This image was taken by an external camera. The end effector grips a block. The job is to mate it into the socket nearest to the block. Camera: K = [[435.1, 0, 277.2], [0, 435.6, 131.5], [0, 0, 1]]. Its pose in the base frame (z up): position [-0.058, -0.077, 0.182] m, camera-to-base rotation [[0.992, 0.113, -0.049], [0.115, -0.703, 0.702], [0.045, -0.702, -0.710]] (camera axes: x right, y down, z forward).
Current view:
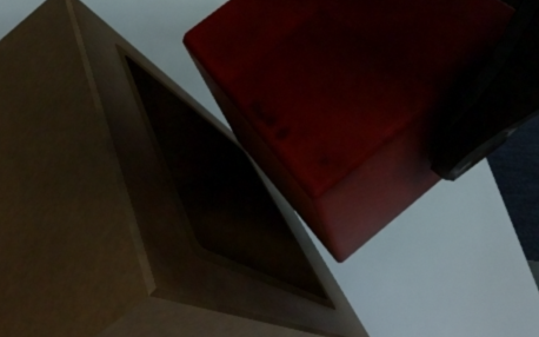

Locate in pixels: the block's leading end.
(262,160)
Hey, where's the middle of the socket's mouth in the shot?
(230,181)
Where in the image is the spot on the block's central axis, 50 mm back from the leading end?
(419,38)
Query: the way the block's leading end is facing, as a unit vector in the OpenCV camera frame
[-0.79, 0.60, -0.14]
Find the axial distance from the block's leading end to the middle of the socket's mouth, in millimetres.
8.6 mm
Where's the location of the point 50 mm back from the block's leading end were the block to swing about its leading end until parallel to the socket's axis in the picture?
(436,25)
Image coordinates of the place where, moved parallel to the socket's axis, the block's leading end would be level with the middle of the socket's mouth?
(233,182)
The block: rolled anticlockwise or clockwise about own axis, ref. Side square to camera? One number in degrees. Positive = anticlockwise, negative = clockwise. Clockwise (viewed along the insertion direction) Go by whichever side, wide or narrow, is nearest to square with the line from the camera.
-28
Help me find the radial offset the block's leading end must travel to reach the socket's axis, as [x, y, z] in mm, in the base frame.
[-0.5, -1.4, 1.9]
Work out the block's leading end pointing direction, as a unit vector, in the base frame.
[-0.71, -0.61, -0.36]
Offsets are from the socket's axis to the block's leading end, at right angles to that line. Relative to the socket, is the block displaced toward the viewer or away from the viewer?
Away from the viewer
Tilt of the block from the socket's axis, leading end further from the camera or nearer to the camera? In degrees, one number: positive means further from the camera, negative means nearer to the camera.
-13
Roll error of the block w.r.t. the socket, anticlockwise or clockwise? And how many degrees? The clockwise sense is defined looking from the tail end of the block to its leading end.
anticlockwise, 9 deg
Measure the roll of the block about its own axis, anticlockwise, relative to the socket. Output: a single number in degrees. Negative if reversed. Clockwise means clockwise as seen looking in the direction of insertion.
9
